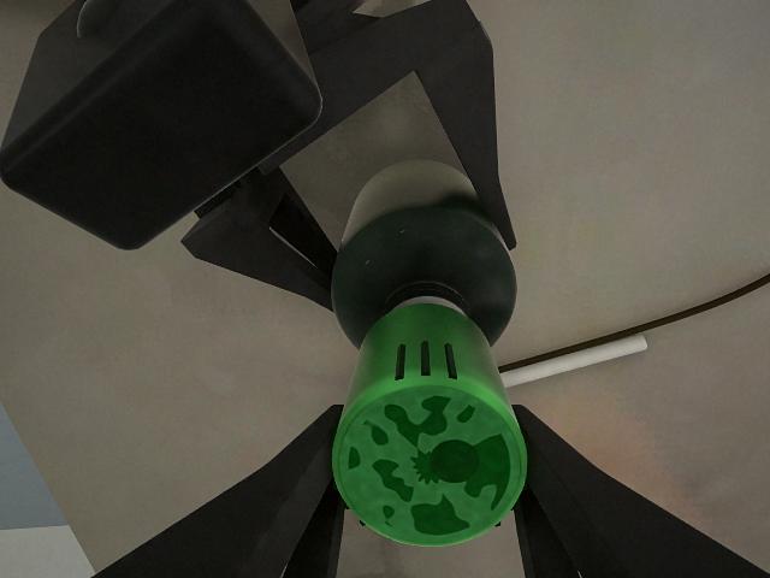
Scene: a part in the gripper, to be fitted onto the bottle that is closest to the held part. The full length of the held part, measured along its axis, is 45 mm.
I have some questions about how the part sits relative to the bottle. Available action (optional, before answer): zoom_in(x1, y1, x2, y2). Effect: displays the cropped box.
zoom_in(190, 180, 580, 570)
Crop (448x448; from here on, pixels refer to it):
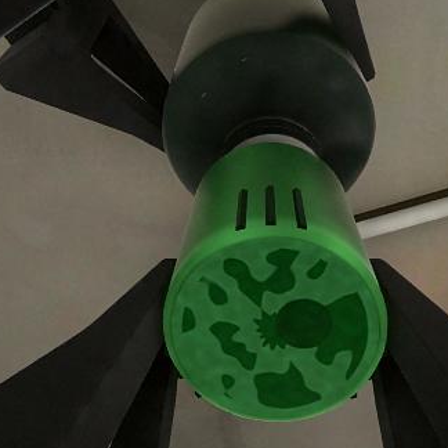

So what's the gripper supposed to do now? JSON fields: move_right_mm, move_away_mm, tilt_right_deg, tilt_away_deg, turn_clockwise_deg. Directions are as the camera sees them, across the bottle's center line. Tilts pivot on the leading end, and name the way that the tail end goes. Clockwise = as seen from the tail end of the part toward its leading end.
{"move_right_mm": 0.9, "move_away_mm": -5.5, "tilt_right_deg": 1, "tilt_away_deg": 10, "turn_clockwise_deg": 0}
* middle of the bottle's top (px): (271, 183)
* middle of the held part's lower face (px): (269, 215)
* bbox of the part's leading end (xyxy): [193, 141, 347, 283]
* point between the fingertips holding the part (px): (272, 283)
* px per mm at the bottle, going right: 4.2
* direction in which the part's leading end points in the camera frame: [0.06, -0.27, 0.96]
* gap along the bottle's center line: 5.4 mm
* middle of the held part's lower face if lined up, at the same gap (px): (272, 195)
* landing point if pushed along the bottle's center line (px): (269, 202)
